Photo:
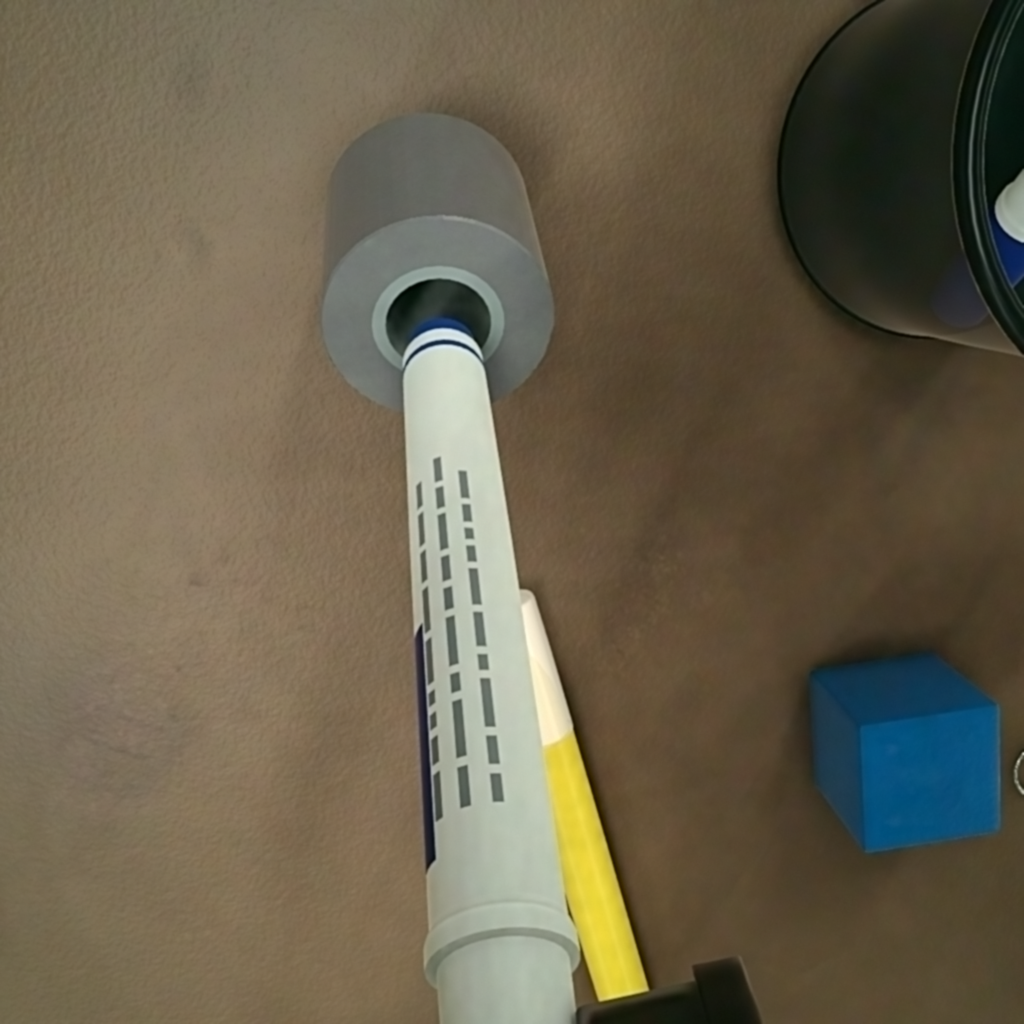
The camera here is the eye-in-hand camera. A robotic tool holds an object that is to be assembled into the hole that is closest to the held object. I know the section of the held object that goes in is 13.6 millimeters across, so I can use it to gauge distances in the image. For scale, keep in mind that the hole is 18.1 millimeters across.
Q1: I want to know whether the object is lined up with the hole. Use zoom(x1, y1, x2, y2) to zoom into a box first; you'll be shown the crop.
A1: zoom(280, 210, 640, 570)
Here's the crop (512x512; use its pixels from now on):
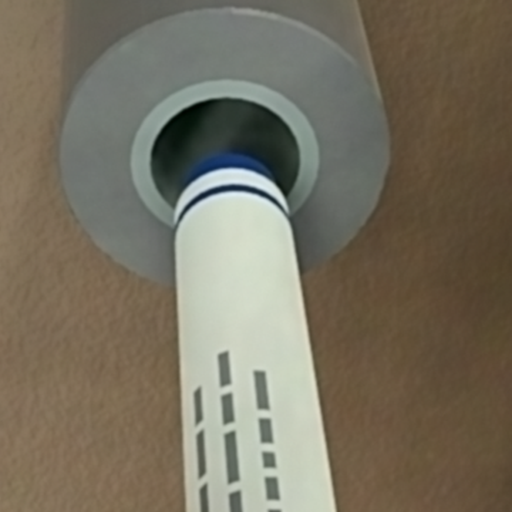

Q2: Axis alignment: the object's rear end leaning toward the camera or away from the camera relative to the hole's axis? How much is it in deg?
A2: Toward, 1°

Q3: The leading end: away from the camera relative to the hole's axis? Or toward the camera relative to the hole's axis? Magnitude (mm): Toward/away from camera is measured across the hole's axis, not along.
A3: Away, 2.5 mm

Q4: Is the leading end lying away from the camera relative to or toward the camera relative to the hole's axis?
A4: Away

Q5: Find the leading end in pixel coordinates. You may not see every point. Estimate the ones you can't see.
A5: [229, 193]

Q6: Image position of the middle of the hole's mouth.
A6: [225, 163]

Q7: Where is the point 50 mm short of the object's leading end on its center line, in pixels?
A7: [257, 481]

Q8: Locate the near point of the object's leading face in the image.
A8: [225, 152]

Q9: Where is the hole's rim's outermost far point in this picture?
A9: [231, 225]

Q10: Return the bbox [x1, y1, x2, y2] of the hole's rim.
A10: [150, 97, 300, 225]

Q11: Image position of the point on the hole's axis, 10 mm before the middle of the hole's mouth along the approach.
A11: [230, 211]

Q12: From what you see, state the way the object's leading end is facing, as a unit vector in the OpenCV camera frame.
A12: [-0.10, -0.67, 0.74]

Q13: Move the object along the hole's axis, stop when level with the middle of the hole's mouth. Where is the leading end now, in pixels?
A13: [227, 181]

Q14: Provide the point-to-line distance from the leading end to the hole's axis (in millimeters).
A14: 2.5 mm
